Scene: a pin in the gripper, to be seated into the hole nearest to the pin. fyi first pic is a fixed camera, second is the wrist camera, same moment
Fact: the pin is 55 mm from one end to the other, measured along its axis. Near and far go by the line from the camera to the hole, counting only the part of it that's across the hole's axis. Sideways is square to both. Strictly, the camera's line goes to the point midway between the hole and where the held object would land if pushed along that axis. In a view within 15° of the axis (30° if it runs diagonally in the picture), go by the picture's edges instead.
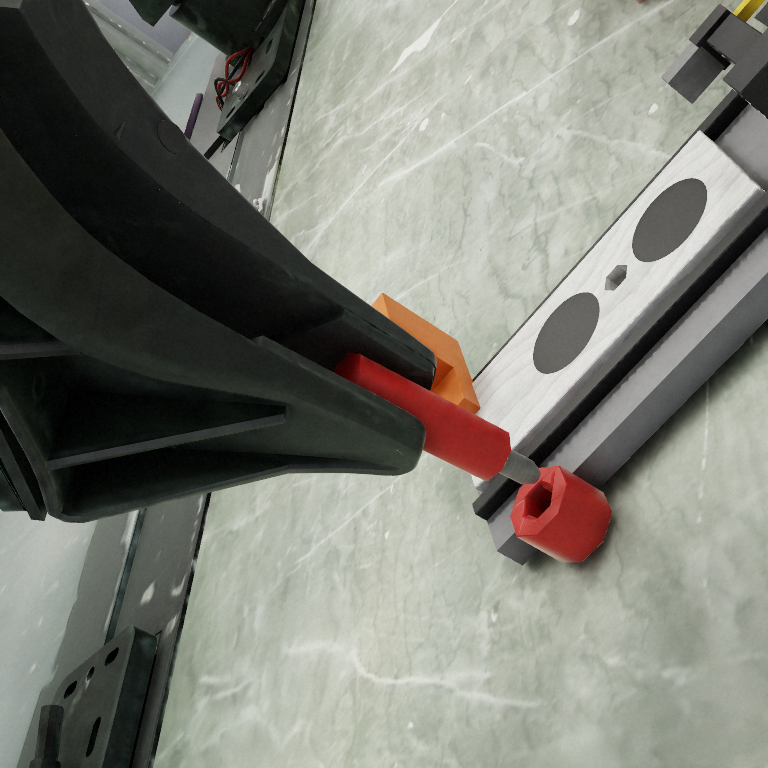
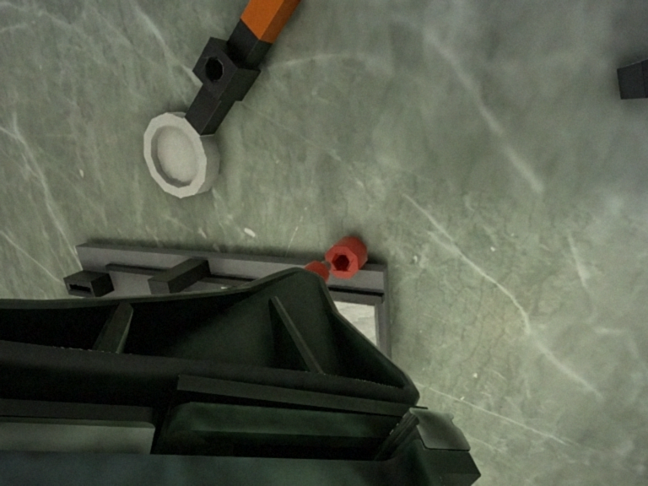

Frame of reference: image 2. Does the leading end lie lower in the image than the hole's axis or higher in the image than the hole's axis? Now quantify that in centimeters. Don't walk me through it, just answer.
0.39 cm higher
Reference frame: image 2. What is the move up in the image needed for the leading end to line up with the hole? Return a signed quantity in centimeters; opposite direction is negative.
-0.39
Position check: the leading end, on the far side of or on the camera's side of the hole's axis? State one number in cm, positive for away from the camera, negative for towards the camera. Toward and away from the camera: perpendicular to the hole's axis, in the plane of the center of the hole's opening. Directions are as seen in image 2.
0.34
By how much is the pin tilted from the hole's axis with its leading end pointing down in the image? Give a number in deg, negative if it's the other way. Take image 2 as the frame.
1
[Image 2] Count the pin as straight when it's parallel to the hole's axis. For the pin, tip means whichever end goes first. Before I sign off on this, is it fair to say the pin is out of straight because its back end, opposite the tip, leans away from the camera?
No
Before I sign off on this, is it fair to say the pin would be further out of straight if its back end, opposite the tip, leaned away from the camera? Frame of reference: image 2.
No
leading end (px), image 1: (535, 476)
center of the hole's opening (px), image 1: (537, 500)
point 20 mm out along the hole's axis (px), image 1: (473, 462)
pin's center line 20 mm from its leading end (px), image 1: (469, 443)
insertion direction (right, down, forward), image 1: [0.78, 0.47, 0.41]
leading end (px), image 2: (327, 264)
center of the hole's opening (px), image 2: (341, 262)
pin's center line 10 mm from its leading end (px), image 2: (319, 271)
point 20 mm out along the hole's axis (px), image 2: (325, 278)
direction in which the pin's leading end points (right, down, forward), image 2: [0.39, -0.26, 0.88]
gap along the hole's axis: 0.53 cm
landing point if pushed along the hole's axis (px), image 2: (331, 260)
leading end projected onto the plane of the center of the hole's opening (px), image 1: (552, 487)
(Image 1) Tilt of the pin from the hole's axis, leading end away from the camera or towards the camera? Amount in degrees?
3° away
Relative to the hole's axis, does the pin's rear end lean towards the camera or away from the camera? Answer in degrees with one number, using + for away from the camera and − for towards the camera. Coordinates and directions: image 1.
-3
